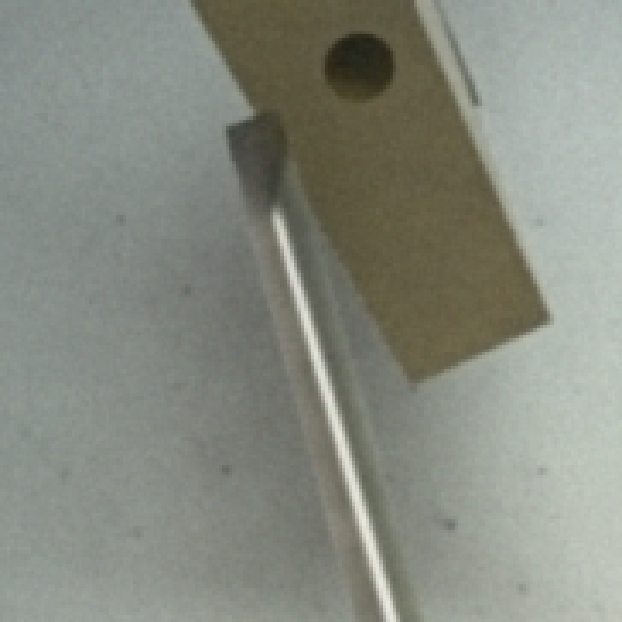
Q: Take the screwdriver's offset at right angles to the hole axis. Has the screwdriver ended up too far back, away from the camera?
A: No
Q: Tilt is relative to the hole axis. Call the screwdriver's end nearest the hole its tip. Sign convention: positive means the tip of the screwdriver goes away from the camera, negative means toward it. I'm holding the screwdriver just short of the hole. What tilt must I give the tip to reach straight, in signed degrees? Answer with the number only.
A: 15.3
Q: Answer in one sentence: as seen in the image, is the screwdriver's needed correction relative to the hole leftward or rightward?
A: Its needed correction is rightward.
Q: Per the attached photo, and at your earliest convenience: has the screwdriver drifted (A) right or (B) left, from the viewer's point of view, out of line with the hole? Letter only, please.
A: B
